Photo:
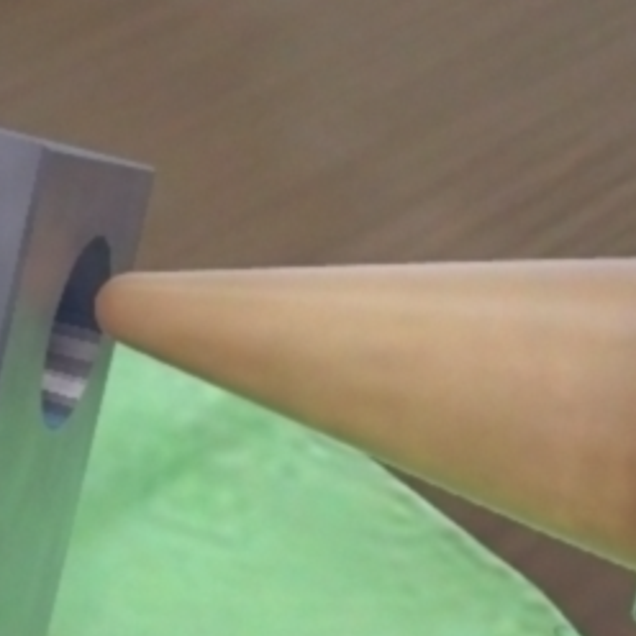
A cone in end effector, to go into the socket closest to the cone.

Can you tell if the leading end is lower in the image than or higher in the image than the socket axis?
higher
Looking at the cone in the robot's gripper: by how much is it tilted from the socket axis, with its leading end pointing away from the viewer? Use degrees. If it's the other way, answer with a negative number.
1
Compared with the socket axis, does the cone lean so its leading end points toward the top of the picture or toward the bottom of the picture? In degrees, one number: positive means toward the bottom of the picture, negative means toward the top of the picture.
3
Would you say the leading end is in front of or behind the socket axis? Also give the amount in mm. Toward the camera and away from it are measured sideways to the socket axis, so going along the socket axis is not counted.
in front, 1.5 mm
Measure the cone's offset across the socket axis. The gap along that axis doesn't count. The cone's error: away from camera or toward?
Toward the camera.
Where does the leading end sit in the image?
[96, 302]
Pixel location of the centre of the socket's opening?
[77, 333]
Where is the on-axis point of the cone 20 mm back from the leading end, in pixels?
[311, 345]
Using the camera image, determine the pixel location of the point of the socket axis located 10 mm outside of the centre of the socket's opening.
[182, 361]
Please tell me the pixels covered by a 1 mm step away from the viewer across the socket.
2.8
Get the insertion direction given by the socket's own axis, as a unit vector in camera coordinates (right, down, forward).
[-0.96, -0.26, 0.11]
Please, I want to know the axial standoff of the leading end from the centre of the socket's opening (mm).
1.4 mm
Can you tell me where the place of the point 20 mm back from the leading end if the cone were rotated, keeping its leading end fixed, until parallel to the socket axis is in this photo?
[309, 357]
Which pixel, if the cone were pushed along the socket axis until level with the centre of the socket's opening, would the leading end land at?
[82, 298]
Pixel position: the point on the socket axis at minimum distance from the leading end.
[91, 337]
